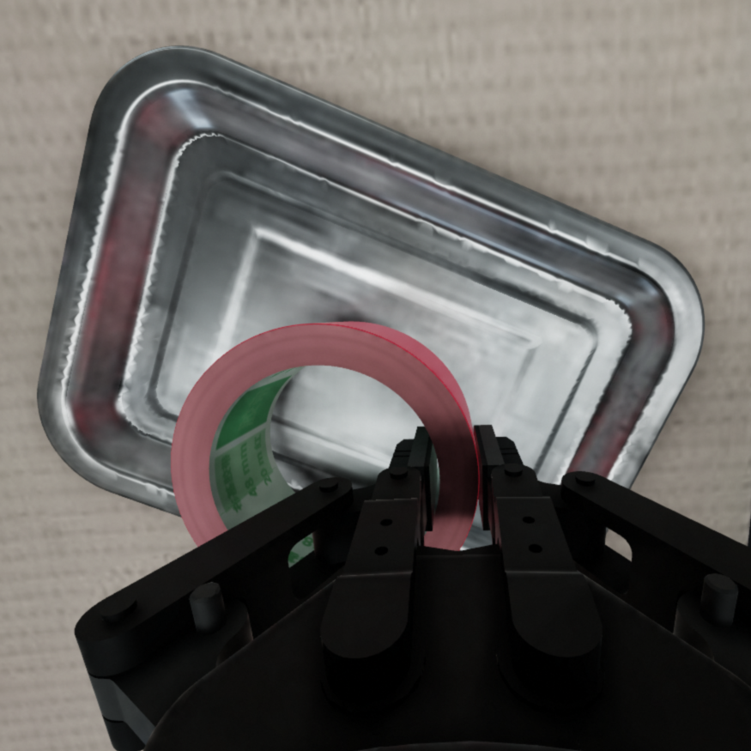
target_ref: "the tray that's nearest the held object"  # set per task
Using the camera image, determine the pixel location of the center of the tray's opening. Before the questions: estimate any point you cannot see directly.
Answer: (362, 376)
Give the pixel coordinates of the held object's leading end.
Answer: (356, 439)
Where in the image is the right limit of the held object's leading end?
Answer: (472, 439)
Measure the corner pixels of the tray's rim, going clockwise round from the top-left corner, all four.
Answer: (136, 55), (701, 297), (534, 620), (52, 447)
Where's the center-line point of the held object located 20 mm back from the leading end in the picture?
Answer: (344, 454)
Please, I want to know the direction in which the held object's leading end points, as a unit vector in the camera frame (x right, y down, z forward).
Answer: [0.02, -0.17, 0.99]
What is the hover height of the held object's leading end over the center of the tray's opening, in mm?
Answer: 3 mm
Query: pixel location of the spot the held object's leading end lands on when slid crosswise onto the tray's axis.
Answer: (360, 377)
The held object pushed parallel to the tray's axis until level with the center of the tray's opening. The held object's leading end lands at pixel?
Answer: (357, 437)
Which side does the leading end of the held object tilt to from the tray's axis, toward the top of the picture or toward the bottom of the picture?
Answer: down
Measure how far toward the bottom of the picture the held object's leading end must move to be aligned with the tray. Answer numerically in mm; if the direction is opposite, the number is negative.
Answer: -27
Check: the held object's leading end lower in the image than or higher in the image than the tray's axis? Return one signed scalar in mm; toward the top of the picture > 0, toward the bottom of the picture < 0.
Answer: -27
